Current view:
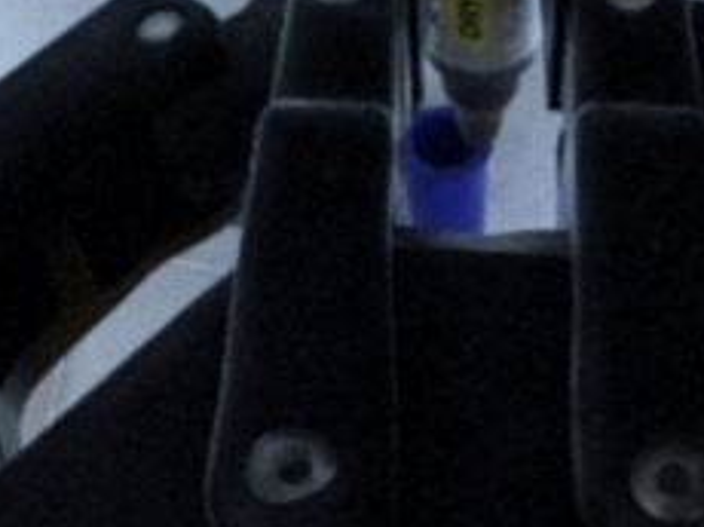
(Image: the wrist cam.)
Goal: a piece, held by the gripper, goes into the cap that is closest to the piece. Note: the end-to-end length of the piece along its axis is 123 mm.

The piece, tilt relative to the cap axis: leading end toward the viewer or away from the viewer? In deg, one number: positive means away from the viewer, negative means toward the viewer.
3.9
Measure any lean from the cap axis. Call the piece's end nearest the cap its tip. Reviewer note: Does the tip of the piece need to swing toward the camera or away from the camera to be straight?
The tip needs to swing 3.9° toward the camera.
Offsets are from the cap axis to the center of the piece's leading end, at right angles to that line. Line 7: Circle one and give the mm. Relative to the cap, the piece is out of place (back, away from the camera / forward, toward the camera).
Forward, toward the camera, 11.3 mm
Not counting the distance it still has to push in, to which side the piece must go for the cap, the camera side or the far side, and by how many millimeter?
To the far side, 11.3 mm.
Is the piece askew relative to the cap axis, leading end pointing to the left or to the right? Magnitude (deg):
0.4° right
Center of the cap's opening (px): x=445, y=141
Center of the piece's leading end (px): x=479, y=153
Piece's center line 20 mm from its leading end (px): x=480, y=83
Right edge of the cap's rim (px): x=480, y=141
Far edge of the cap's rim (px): x=445, y=114
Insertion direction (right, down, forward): [0.04, 0.62, 0.78]
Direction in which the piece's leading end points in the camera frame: [0.04, 0.57, 0.82]
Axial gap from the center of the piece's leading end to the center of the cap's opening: 10.4 mm
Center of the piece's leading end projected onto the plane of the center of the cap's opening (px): x=479, y=188
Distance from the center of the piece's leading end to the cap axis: 13.0 mm
